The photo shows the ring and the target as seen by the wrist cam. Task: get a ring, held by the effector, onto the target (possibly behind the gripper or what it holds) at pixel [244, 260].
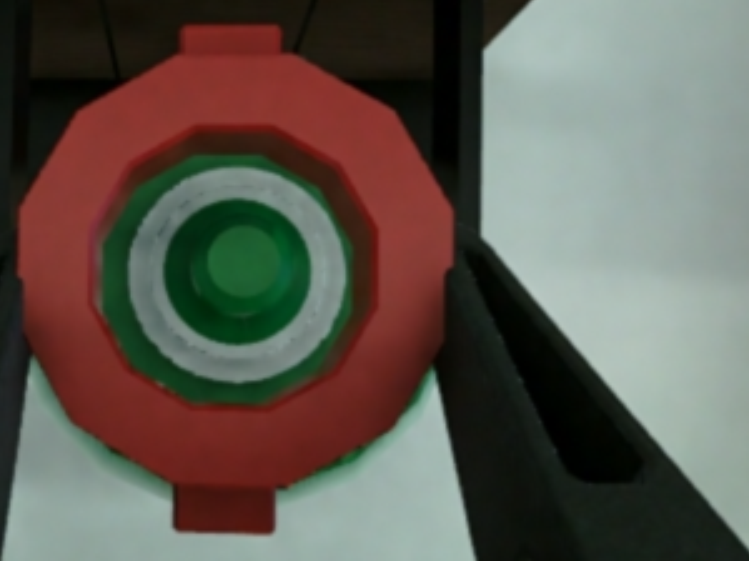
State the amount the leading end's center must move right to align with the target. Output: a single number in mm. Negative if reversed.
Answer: +5.2
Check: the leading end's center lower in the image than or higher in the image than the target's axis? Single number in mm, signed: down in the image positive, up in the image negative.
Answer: +6.4
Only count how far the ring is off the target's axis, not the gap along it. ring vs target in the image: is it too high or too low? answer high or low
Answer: low
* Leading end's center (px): (225, 278)
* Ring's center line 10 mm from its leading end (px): (229, 270)
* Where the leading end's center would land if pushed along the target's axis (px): (217, 293)
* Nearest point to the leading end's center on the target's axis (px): (258, 238)
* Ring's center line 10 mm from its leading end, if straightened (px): (229, 270)
